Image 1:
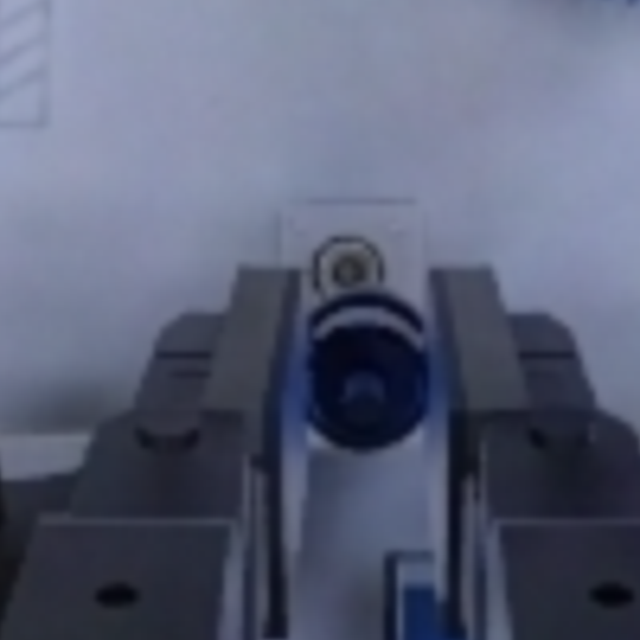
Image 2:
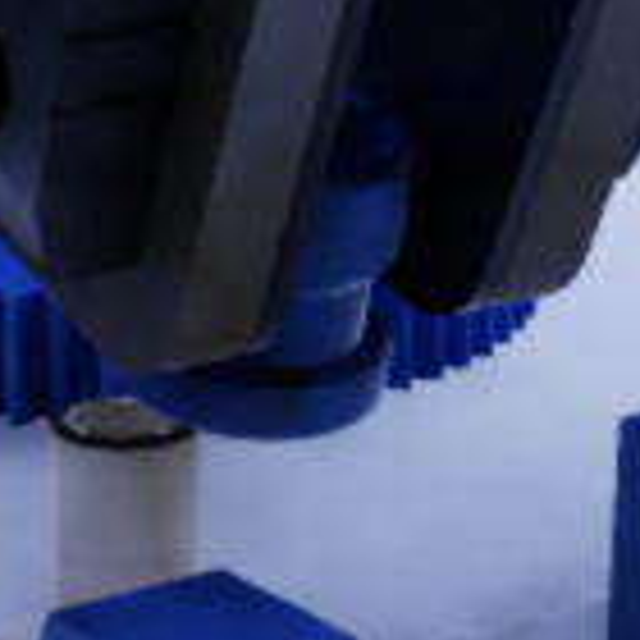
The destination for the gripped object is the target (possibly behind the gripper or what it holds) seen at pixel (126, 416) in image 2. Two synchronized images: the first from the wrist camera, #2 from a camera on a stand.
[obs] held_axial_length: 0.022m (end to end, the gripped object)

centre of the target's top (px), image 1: (347, 272)
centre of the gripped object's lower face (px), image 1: (365, 349)
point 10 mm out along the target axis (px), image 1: (344, 270)
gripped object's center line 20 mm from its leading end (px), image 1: (363, 402)
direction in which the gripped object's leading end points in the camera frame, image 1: [0.00, -0.08, 1.00]
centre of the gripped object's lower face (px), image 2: (244, 379)
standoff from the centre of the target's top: 4.1 mm
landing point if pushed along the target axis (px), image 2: (245, 449)
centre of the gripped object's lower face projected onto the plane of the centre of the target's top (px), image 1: (366, 348)
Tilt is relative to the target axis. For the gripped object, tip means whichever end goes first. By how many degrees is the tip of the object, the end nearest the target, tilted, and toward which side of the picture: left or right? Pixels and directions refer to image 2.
7.7° to the left
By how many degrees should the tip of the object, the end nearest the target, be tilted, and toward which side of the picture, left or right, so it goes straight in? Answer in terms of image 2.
7.7° to the right
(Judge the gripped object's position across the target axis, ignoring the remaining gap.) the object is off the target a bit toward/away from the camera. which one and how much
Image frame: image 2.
toward, 5.9 mm
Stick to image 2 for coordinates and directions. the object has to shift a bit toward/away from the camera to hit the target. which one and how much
away, 5.9 mm
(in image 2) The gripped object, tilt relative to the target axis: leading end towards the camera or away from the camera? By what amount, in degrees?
away, 10.8°
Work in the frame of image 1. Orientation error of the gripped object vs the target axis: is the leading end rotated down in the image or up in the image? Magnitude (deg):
up, 13.2°
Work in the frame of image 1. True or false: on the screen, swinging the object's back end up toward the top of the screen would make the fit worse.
False
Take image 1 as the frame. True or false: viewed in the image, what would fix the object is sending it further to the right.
False
